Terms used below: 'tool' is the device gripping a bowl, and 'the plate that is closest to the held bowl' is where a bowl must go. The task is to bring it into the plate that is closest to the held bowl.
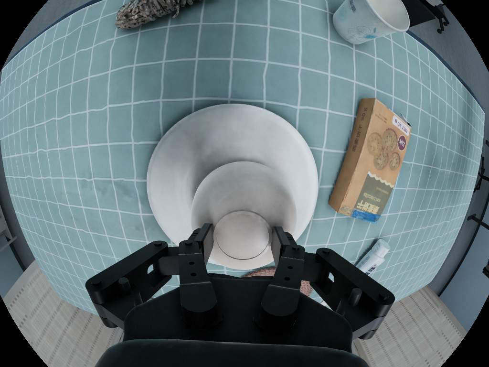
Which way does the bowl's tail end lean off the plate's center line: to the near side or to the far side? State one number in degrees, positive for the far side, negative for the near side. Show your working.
If it were straight, the bowl would be seen about 28° from end-on
It's seen about 21° from end-on
Its tail end leans 28 - 21 = 7° to the near side, so its leading end points to the far side
=> -7

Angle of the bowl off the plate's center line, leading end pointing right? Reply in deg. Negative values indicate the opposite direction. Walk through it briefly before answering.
Leading end at [243, 214]
50 mm back along its center line: [242, 234]
If it were straight, that would be at [247, 240]
The difference has a component of 4.1 px left
At about 1.15 px/mm, that's 4.1 / 1.15 = 3.6 mm
Its tail end leans asin(3.6 / 50) = 4° that way, so its leading end points right
=> 4

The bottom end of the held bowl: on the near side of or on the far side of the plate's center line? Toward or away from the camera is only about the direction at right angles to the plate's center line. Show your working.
Leading end at [243, 214], plate at [233, 197]
Gap along the axis ≈ 9.9 mm
Pushed straight in, it lands at [243, 210]
Its miss has a component of 13.4 px to the far side
Scale that way ≈ 0.79 px/mm
Offset = 13.4 / 0.79 = 17.0 mm
=> far side

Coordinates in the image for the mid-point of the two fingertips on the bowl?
[242, 237]

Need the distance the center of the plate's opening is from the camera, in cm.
20.9 cm
